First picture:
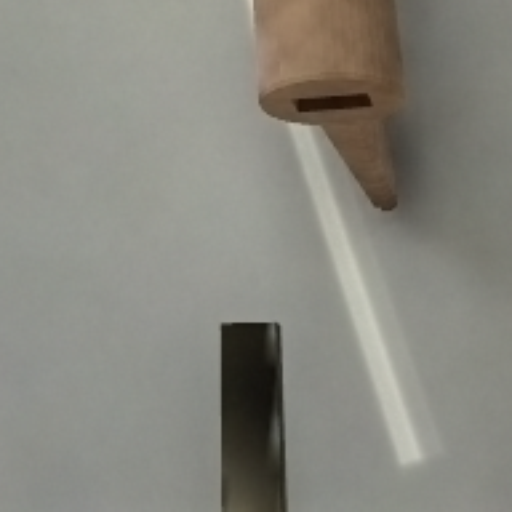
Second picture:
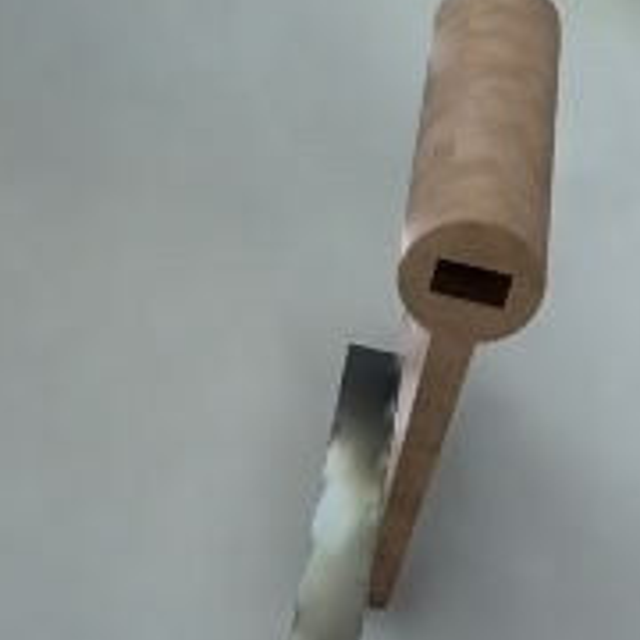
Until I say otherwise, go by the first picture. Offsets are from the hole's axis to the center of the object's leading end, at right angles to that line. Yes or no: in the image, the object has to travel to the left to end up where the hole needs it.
No

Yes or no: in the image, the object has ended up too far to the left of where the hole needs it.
Yes

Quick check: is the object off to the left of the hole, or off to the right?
It's off to the left.

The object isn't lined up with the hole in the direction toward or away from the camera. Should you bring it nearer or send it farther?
Farther
